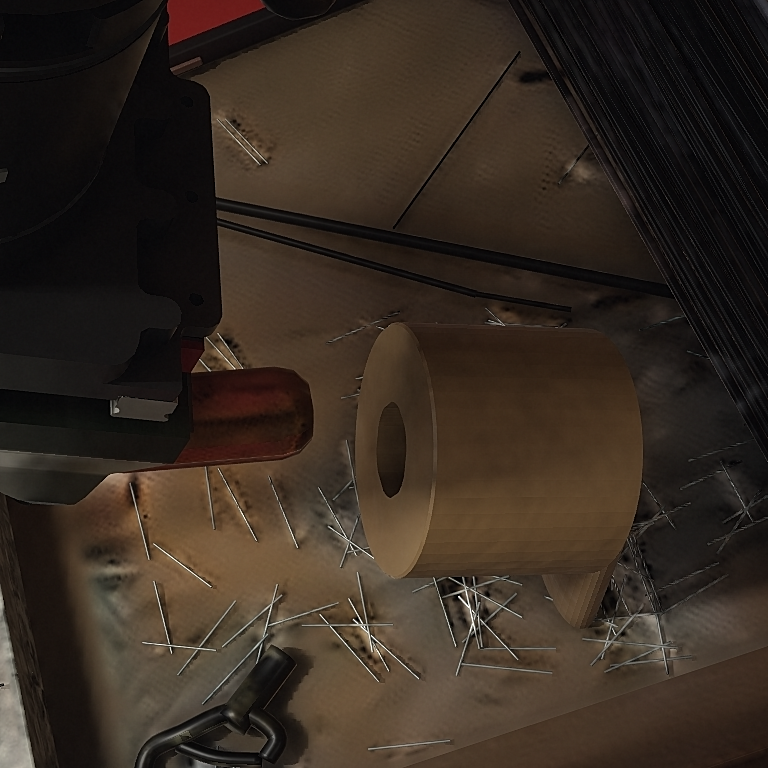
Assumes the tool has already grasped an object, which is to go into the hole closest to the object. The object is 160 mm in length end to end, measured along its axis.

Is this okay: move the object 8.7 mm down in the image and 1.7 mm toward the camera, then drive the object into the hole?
Not yet. Tilt the object's rear end 5° up in the image and 9° toward the camera, pivoting on its leading end. Then make that move, and slide it straight in.
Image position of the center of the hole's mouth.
[390, 449]
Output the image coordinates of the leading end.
[313, 410]
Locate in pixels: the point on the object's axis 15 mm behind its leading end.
[246, 415]
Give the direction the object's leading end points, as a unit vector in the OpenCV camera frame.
[0.98, -0.08, 0.16]
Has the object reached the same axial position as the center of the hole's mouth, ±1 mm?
No
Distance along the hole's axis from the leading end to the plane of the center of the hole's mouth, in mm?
17.5 mm
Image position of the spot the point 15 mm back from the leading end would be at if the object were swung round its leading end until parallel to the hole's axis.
[247, 409]
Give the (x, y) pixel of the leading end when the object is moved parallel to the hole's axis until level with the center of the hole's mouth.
[388, 411]
